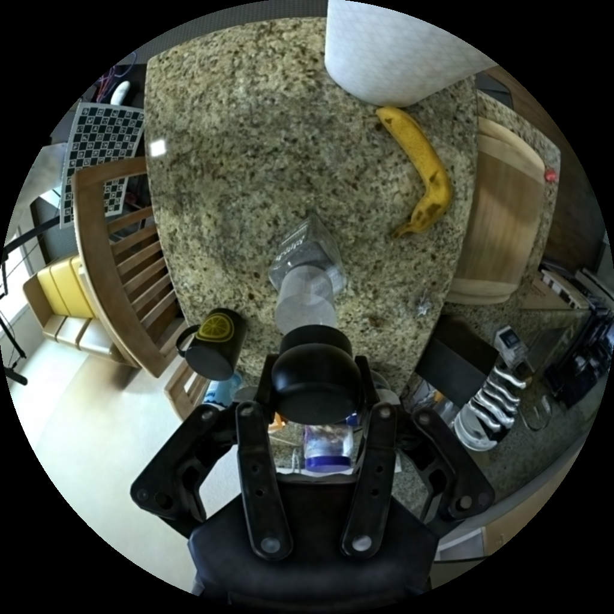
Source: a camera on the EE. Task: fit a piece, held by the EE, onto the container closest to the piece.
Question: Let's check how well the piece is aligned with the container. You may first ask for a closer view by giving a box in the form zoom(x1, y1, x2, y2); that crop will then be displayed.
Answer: zoom(240, 250, 450, 460)
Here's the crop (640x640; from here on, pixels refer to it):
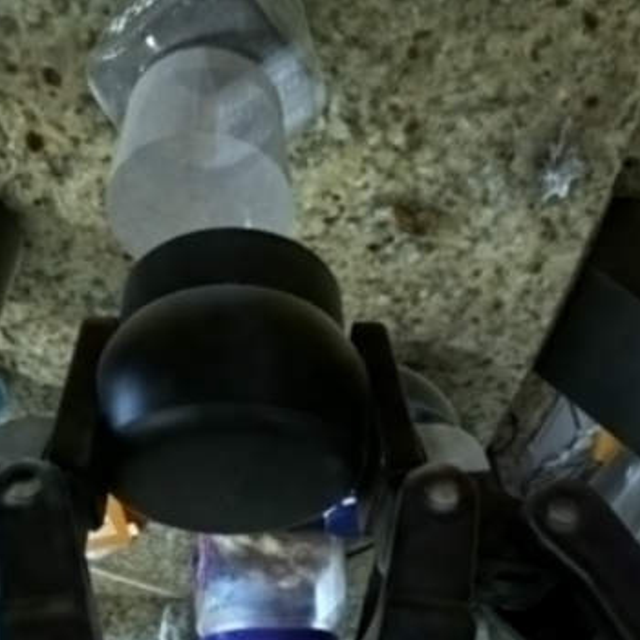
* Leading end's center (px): (230, 311)
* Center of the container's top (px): (199, 213)
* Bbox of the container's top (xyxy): [104, 132, 295, 281]
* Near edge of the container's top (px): (200, 130)
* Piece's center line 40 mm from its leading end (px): (228, 475)
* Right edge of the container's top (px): (296, 216)
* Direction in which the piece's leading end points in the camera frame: [0.04, -0.57, 0.82]
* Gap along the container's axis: 15 mm
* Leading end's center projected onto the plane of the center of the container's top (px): (231, 262)

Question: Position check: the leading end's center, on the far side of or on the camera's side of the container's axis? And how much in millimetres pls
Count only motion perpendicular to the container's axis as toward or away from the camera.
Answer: Far side, 14 mm

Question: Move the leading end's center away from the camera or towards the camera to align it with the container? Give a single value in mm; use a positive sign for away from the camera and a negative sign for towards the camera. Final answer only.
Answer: -14

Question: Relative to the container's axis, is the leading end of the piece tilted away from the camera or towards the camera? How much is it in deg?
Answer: Away, 1°
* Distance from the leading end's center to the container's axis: 16 mm
